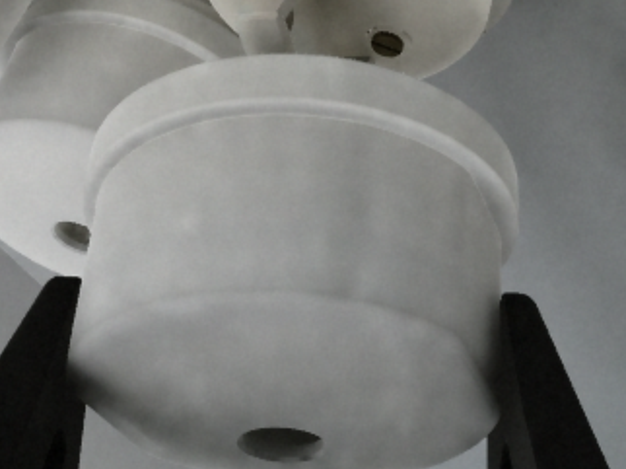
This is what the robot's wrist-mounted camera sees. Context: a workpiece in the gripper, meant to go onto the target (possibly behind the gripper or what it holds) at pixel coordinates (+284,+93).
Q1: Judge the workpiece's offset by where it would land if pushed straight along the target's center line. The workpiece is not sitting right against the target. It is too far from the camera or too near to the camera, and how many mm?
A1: Too near to the camera, by 2.8 mm.
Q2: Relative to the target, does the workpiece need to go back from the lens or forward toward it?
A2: Back from the lens, 2.8 mm.
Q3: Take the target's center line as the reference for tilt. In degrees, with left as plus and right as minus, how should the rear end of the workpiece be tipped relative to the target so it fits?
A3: +11°
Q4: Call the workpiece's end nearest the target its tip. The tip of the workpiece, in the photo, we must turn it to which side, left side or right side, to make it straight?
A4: right
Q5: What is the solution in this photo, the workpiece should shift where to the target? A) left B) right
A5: A
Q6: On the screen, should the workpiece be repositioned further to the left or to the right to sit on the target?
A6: It should be repositioned further to the left.
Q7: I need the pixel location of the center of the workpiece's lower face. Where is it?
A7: (304, 186)
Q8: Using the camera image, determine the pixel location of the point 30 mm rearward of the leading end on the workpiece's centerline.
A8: (283, 433)
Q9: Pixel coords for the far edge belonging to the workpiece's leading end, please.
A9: (268, 285)
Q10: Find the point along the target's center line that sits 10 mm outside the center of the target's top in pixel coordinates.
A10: (262, 154)
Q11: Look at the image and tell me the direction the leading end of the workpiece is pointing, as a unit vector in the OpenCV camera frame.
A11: [0.03, -0.75, 0.66]
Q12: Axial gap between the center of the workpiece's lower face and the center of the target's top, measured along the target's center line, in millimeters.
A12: 14.2 mm
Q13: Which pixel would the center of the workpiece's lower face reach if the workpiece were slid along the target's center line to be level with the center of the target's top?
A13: (333, 96)
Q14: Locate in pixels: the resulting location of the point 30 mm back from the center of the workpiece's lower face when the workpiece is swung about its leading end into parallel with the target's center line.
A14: (228, 422)
